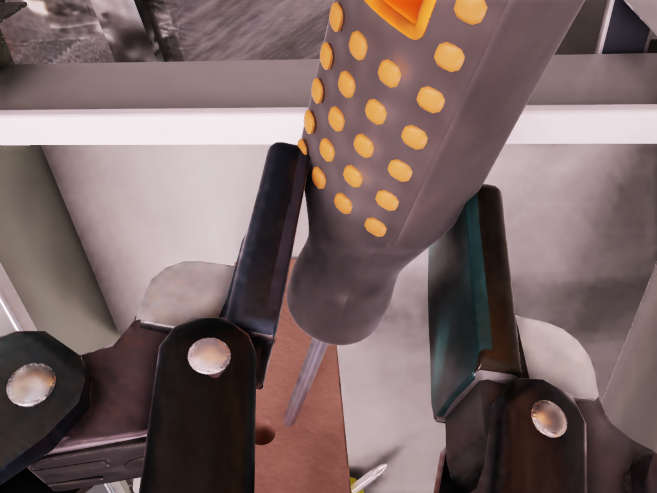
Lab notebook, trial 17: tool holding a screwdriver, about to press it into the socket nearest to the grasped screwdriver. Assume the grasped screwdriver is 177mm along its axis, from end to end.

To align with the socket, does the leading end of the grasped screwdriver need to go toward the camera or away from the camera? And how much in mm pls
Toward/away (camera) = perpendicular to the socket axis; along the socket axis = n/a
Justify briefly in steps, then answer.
Leading end at [287, 424], socket at [262, 432]
Gap along the axis ≈ 9.7 mm
Pushed straight in, it lands at [288, 440]
Its miss has a component of 11.8 px toward the camera
Scale that way ≈ 2.57 px/mm
Offset = 11.8 / 2.57 = 4.6 mm
Answer: Away, 4.6 mm
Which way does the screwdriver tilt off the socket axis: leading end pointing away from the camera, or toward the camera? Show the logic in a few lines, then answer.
Leading end at [287, 424]
50 mm back along its center line: [315, 351]
If it were straight, that would be at [279, 320]
The difference has a component of 30.9 px toward the camera
At about 2.79 px/mm, that's 30.9 / 2.79 = 11.1 mm
Its tail end leans asin(11.1 / 50) = 13° that way, so its leading end points away from the camera
Answer: Away
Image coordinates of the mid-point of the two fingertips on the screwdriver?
[377, 192]
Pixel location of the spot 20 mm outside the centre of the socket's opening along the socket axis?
[258, 397]
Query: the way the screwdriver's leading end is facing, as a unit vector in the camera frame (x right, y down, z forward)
[-0.20, 0.62, 0.76]
